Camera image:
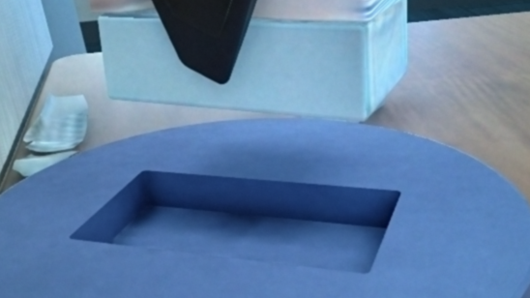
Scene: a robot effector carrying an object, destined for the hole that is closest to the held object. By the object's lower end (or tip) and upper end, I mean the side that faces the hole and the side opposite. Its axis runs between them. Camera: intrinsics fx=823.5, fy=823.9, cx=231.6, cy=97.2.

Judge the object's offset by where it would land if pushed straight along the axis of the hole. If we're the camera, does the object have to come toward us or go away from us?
toward us
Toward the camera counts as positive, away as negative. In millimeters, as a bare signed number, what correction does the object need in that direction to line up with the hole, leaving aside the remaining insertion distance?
19.8
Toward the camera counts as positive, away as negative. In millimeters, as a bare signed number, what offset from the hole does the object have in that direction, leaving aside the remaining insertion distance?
-19.8
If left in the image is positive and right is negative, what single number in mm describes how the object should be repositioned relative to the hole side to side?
+7.1 mm
